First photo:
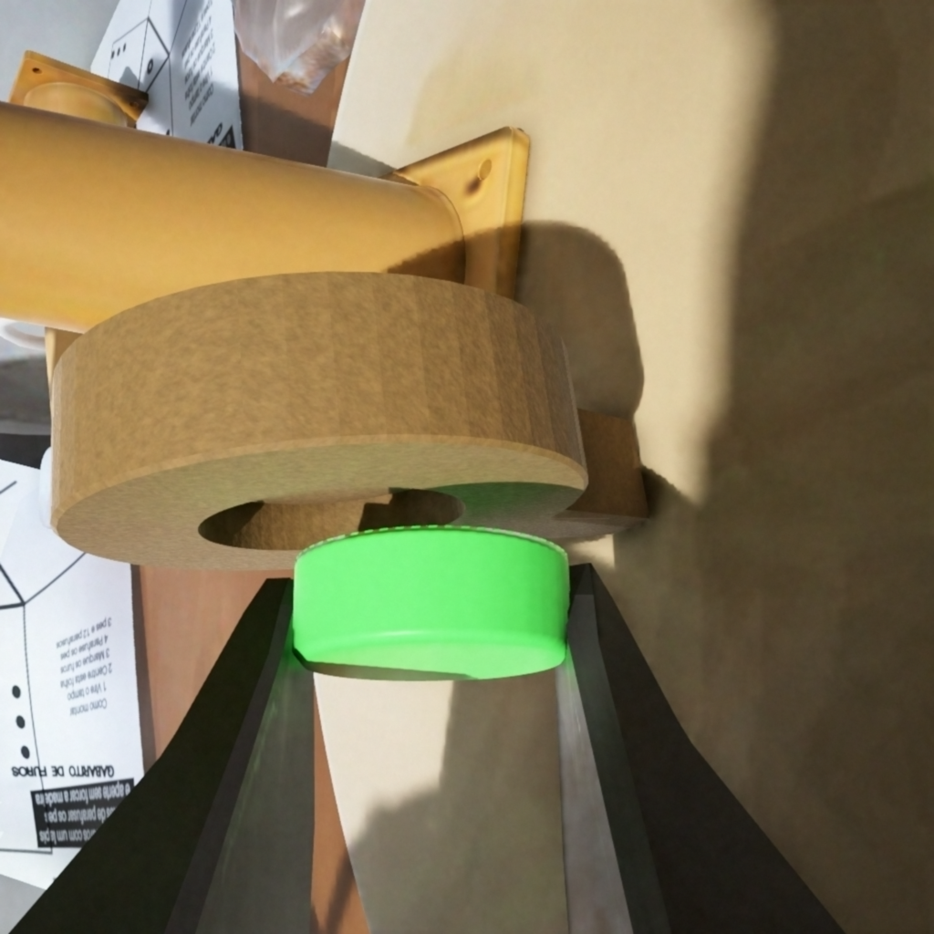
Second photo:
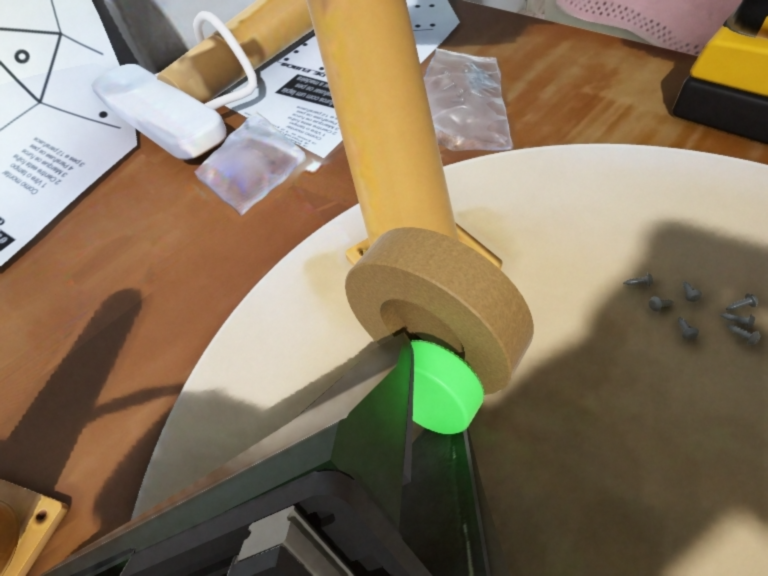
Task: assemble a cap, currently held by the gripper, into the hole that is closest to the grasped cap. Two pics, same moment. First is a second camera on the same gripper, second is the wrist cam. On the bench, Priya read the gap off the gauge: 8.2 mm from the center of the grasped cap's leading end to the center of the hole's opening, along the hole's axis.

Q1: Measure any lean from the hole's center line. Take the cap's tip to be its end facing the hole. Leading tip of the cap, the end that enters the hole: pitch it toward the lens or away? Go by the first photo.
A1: Toward the lens

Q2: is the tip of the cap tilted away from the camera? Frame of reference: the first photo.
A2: yes

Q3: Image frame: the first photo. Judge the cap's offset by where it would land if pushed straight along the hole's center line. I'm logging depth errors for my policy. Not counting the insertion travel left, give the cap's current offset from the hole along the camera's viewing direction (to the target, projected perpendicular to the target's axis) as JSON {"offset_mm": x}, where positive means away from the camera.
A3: {"offset_mm": -6.7}

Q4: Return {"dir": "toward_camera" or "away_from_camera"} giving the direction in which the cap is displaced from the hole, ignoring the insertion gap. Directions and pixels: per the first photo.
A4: {"dir": "toward_camera"}

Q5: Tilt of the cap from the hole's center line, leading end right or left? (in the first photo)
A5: Right

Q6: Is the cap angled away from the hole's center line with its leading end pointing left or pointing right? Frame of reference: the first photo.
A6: Right
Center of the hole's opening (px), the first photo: [335, 522]
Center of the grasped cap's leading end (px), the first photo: [432, 566]
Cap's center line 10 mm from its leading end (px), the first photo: [433, 648]
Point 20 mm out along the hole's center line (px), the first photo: [347, 678]
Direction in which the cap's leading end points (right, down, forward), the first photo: [-0.02, -0.93, 0.37]
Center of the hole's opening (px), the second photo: [421, 334]
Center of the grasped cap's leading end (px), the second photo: [439, 376]
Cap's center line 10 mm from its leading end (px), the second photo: [424, 398]
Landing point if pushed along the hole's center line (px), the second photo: [451, 358]
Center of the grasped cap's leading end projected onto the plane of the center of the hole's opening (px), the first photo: [425, 502]

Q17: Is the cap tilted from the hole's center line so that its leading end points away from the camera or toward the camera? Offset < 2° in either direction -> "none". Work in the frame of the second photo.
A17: Away

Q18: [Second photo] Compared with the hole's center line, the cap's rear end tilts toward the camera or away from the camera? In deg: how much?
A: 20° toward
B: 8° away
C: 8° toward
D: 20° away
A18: C
